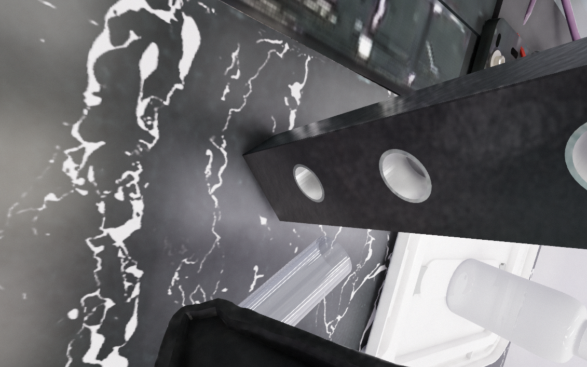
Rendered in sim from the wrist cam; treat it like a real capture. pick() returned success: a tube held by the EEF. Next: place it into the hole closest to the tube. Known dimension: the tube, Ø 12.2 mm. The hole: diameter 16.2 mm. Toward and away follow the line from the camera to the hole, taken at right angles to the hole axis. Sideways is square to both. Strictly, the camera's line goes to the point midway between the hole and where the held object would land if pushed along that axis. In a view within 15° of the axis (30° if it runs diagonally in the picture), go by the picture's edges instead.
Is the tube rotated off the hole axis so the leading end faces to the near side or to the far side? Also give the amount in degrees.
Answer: 6° to the far side
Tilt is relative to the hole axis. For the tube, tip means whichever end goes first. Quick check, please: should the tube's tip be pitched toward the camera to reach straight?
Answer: Yes
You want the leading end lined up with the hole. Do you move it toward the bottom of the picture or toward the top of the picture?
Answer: up
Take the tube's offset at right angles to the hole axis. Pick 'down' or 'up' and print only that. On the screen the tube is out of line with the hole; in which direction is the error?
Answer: down
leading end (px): (333, 255)
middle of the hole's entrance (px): (403, 176)
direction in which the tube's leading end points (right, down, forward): [0.68, -0.49, 0.55]
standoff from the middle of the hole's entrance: 34.4 mm
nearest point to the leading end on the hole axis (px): (325, 243)
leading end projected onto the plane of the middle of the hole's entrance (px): (410, 187)
